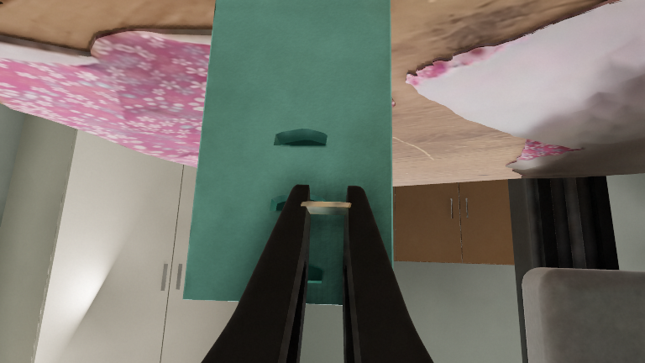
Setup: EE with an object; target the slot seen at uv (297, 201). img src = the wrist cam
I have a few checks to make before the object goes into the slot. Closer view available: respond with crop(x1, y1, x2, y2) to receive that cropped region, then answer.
crop(210, 100, 440, 330)
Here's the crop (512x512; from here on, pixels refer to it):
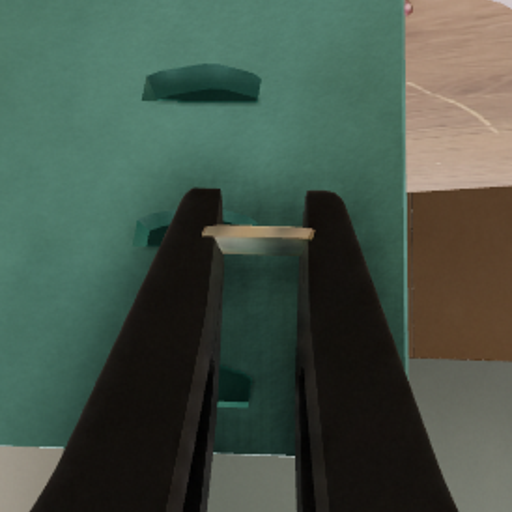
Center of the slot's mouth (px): (195, 226)
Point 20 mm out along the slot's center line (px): (175, 194)
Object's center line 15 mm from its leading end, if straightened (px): (256, 228)
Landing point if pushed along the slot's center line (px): (260, 260)
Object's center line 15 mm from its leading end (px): (258, 231)
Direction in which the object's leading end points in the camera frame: [0.02, 0.19, 0.98]
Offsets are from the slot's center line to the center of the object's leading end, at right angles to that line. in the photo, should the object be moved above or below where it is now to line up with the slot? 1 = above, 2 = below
1
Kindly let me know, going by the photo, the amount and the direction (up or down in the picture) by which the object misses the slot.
Down, 4 mm
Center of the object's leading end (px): (258, 249)
